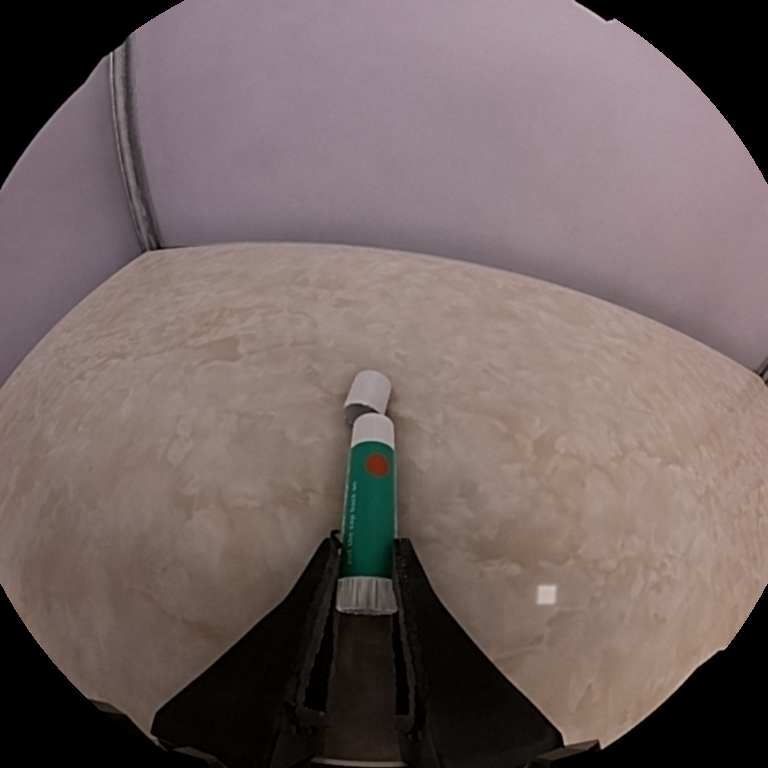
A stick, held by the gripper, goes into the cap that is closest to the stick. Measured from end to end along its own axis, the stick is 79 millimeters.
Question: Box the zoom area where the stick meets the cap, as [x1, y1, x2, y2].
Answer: [240, 340, 480, 580]
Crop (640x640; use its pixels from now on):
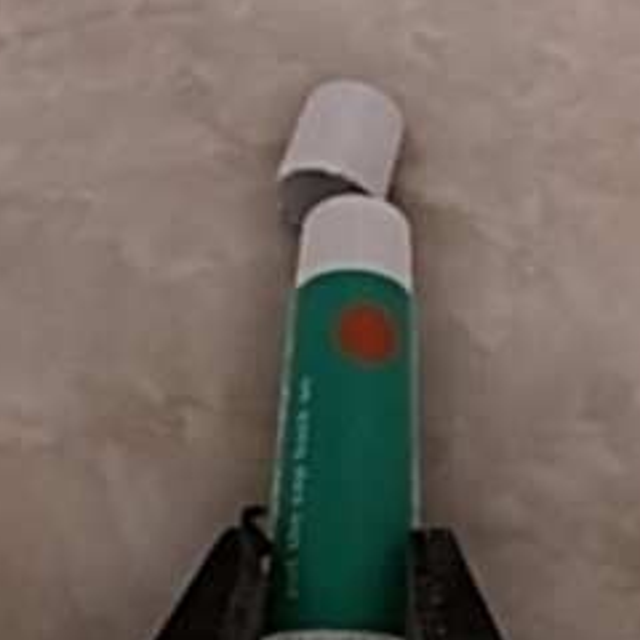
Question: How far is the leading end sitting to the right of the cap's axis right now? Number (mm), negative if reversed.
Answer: 6.5
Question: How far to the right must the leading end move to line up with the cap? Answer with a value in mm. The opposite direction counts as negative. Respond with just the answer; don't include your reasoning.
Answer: -6.5
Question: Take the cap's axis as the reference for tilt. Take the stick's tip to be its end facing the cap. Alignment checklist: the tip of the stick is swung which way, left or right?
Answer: left
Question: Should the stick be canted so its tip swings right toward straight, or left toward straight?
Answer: Right
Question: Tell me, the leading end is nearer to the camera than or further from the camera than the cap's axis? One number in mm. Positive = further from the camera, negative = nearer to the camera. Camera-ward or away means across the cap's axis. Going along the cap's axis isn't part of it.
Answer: -2.9
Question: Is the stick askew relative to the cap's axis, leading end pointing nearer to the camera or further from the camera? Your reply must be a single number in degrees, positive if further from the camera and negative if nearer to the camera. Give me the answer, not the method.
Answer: 9
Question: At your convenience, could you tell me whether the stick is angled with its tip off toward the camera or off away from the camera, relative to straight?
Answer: Away
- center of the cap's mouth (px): (325, 203)
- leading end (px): (356, 230)
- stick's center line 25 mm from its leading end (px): (351, 354)
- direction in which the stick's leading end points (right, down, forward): [0.01, -0.64, 0.77]
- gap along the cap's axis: 5.4 mm
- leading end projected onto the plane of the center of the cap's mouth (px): (363, 205)
